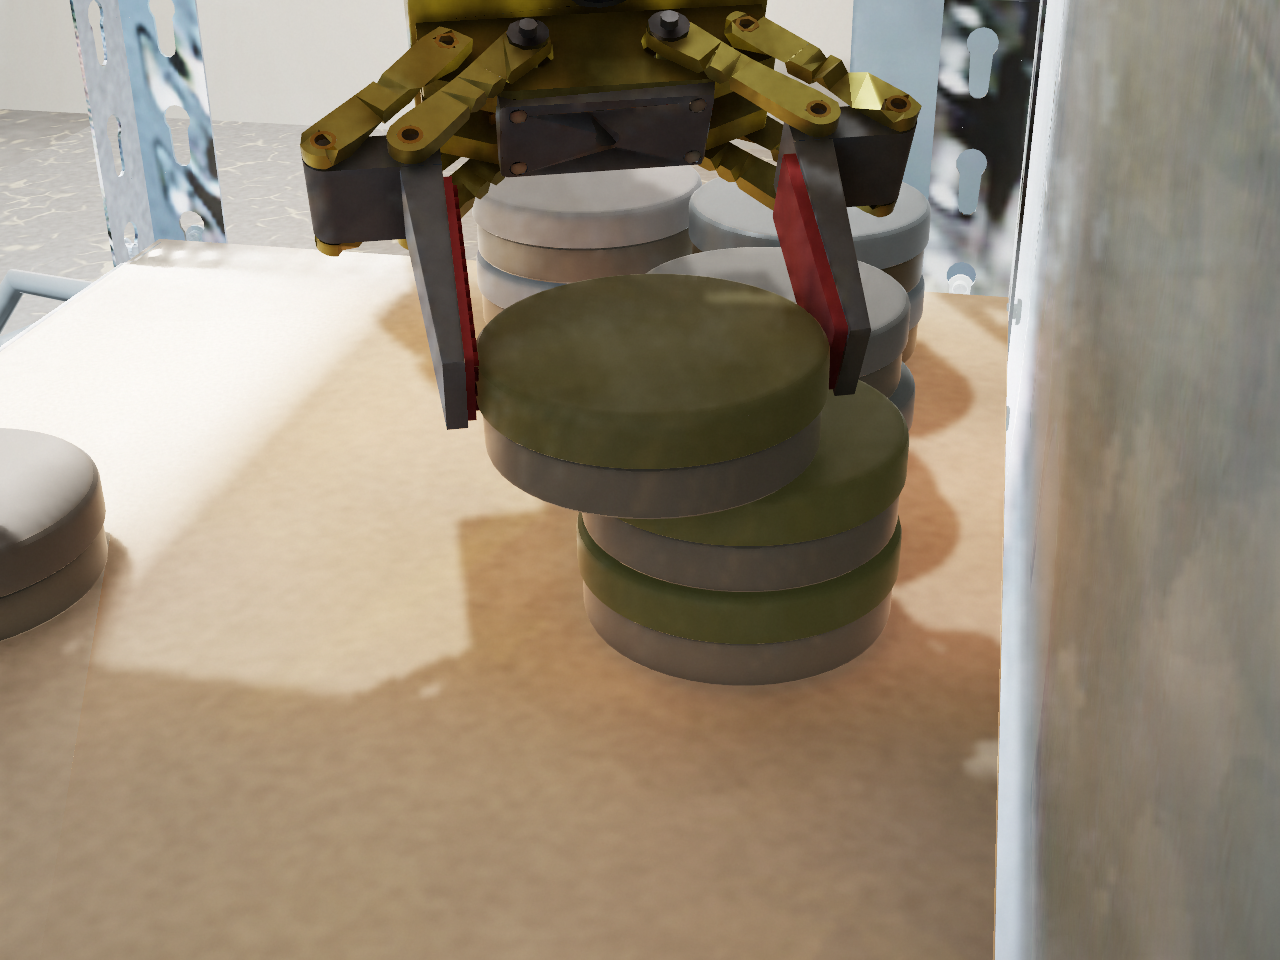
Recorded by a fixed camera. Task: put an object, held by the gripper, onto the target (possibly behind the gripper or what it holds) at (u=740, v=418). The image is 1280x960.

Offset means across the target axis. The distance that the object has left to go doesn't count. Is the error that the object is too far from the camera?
No

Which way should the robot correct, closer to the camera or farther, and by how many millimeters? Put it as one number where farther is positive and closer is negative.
+13 mm

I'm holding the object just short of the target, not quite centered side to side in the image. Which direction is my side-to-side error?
Leftward.

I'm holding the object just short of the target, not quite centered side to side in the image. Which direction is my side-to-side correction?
Rightward.

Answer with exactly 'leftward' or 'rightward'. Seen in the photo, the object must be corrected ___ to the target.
rightward
